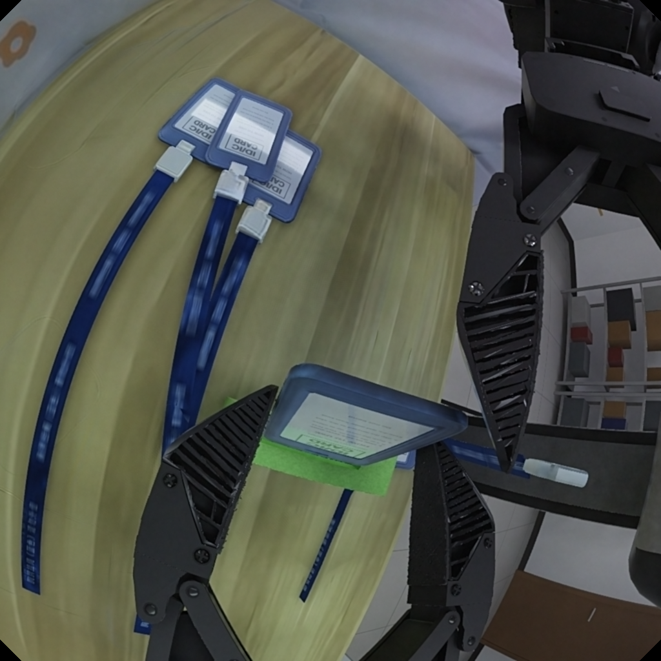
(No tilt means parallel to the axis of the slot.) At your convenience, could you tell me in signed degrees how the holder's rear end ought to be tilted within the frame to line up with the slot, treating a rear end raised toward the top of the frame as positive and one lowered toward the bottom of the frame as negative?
-18.8°
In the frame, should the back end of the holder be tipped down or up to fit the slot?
down
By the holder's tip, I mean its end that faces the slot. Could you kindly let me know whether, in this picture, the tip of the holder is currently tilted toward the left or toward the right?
The tip is tilted toward the left.
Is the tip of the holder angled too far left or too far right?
Too far left
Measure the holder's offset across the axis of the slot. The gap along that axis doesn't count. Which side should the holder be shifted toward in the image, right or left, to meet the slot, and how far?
Left, 2.5 mm
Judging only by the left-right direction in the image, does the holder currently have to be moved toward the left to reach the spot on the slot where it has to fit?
Yes
